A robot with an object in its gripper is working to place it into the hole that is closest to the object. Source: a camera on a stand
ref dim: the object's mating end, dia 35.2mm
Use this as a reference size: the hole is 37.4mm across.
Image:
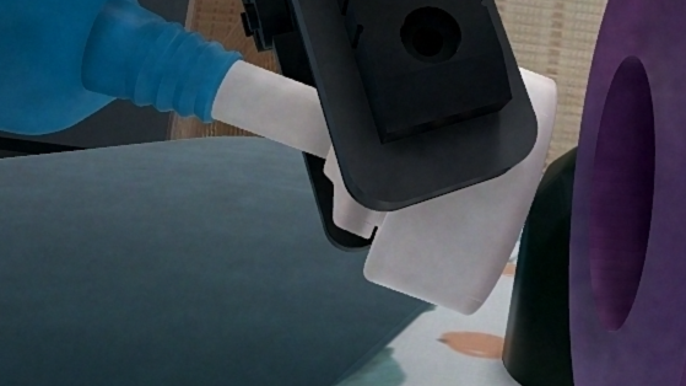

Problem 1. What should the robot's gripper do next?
Tilt the object's back end 14° toward the bottom of the picture and 6° away from the viewer, pivoting on its leading end. Move the object 2.1 mm toward the top of the picture and 6.5 mm toward the viewer. Then slide it straight in.
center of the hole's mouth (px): (616,188)
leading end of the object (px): (510,193)
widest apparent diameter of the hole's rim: 276 px
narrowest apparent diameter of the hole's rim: 63 px
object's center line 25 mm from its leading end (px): (344,132)
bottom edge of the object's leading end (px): (467,314)
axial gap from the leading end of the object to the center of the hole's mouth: 14.2 mm
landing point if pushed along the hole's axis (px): (605,202)
